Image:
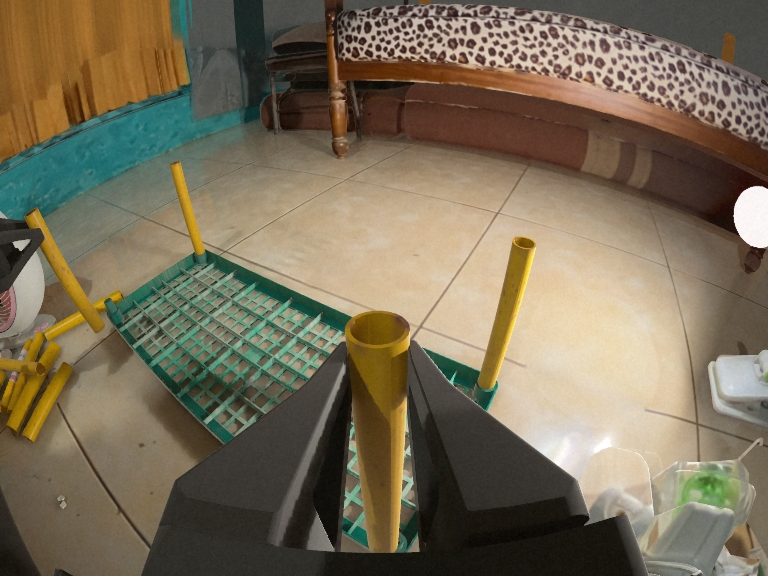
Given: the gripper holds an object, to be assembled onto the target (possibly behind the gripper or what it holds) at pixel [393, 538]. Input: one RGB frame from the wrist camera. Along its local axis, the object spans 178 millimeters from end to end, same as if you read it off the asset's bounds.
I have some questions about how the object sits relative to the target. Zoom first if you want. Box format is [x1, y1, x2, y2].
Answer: [340, 476, 440, 576]
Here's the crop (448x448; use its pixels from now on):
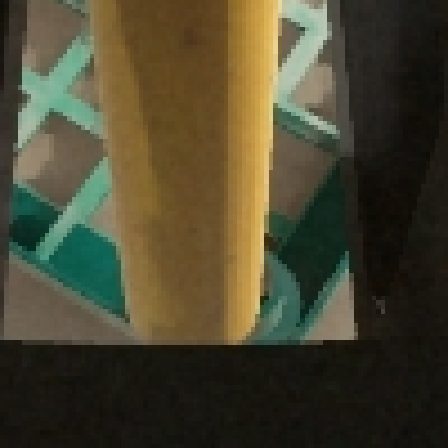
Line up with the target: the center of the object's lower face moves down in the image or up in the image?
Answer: Up
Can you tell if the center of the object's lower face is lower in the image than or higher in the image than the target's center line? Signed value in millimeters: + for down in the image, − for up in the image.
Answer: +10.9
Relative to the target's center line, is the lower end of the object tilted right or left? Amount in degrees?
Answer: 0°
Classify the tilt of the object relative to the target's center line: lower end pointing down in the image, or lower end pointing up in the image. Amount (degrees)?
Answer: 9° down
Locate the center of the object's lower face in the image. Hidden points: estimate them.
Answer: [193, 301]
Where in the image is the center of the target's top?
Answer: [238, 282]
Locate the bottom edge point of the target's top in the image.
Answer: [239, 323]
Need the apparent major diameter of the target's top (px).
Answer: 91
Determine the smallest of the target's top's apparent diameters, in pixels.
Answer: 81
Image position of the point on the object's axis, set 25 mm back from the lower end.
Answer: [191, 243]
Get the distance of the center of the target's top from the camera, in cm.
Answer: 29.4 cm
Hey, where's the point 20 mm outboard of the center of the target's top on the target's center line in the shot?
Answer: [239, 259]
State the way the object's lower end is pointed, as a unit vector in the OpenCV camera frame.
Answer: [0.01, 0.88, 0.48]
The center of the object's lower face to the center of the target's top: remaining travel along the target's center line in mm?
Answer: Hard to tell from nearly end-on: probably 26 to 56 mm. A look from the side would settle it.
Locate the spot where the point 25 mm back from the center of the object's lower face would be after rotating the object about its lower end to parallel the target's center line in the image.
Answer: [190, 269]
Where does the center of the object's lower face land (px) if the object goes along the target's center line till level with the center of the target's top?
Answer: [196, 340]
